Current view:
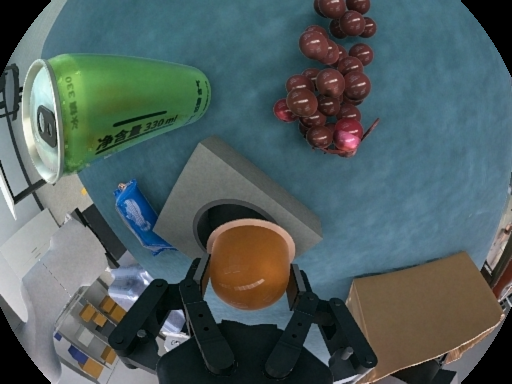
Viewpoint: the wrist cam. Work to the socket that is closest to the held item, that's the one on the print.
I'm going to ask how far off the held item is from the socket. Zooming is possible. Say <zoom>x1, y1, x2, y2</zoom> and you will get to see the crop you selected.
<zoom>130, 120, 370, 360</zoom>
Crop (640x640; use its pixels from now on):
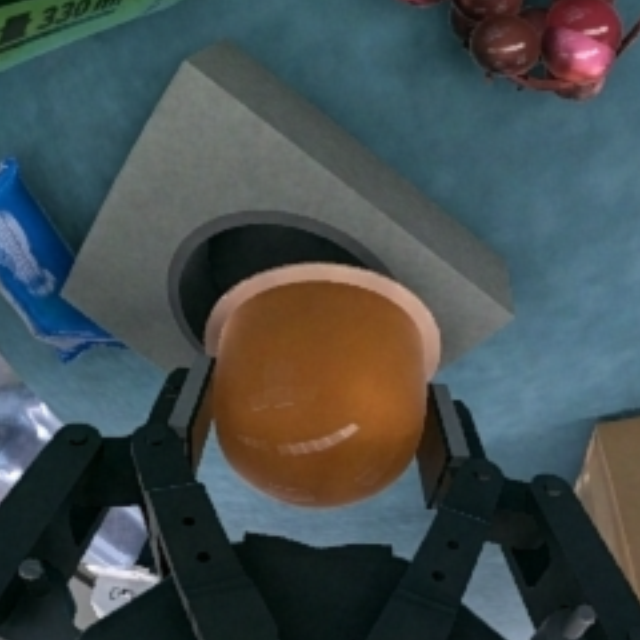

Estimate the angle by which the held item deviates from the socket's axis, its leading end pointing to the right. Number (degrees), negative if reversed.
-9

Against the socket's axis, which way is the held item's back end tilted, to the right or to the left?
right

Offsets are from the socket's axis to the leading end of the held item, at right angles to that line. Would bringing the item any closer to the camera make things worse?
Yes

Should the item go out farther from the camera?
Yes
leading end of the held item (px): [322, 355]
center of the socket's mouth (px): [282, 319]
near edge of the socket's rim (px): [307, 230]
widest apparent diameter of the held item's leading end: 235 px
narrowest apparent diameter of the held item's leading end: 158 px
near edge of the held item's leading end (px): [354, 266]
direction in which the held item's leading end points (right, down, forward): [0.02, -0.49, 0.87]
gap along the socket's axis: 19 mm
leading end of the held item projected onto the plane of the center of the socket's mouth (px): [331, 319]
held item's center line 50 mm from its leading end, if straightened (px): [288, 478]
